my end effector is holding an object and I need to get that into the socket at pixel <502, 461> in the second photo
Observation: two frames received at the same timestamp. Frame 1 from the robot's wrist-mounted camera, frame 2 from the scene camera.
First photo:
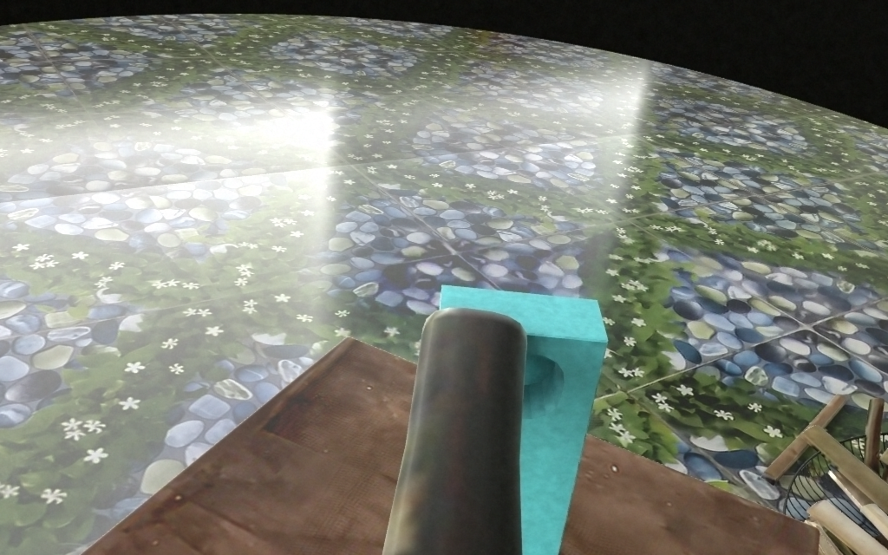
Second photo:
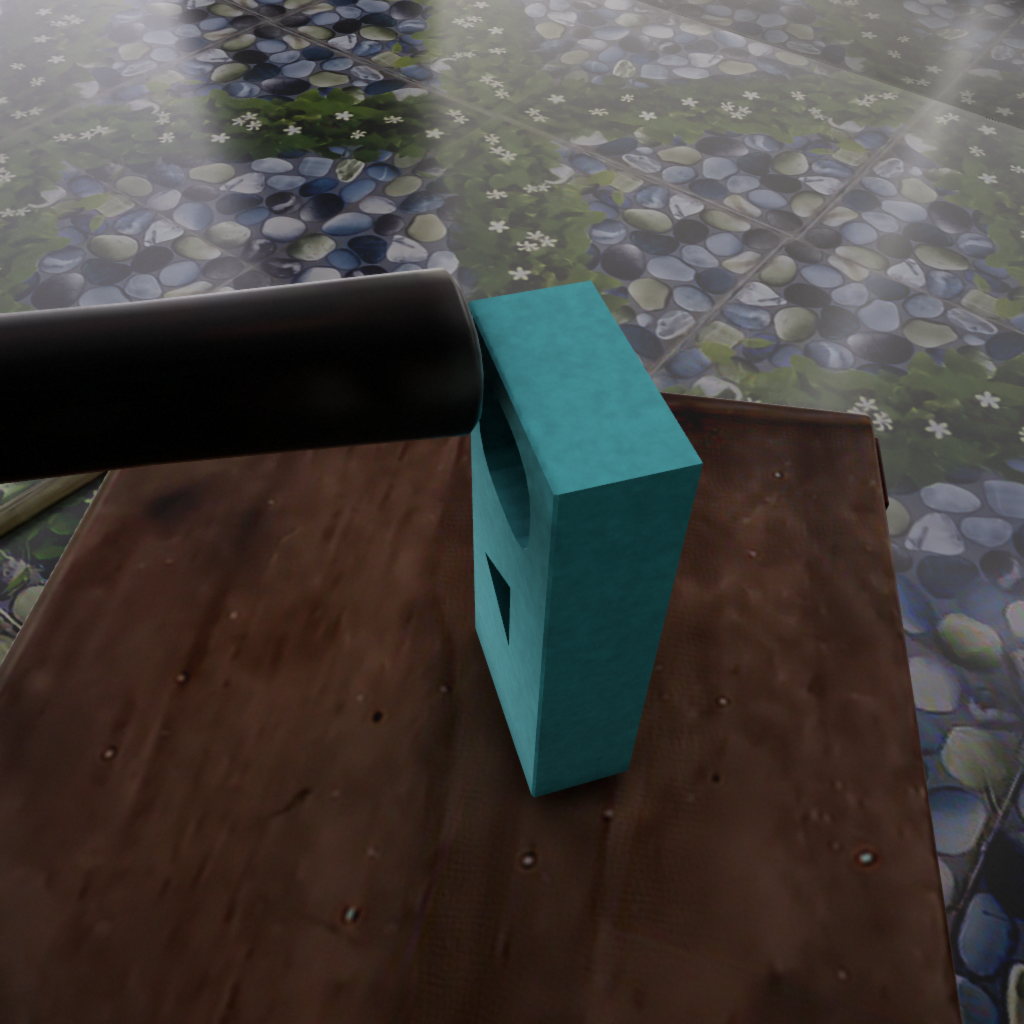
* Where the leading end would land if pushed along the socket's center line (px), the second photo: (482, 346)
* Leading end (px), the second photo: (466, 349)
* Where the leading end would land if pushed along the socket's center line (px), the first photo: (473, 335)

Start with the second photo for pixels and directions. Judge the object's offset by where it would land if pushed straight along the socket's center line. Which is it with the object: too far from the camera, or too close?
Too close to the camera, 2.0 mm.

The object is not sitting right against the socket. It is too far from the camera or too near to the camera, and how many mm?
Too near to the camera, by 2.0 mm.
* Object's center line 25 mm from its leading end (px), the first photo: (468, 391)
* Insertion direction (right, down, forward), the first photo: [0.03, -0.48, 0.88]
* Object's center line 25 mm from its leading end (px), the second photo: (316, 365)
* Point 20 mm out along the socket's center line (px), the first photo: (512, 430)

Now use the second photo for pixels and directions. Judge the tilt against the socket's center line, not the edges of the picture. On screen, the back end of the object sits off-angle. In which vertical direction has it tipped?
Up

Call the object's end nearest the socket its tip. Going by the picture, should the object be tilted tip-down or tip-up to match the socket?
tip-up
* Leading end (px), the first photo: (473, 340)
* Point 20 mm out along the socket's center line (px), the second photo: (389, 485)
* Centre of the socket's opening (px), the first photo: (509, 385)

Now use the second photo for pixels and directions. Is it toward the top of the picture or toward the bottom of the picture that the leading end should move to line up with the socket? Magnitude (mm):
Down, 19.9 mm

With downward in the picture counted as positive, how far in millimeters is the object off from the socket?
-19.9 mm
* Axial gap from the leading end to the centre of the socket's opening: 2.8 mm
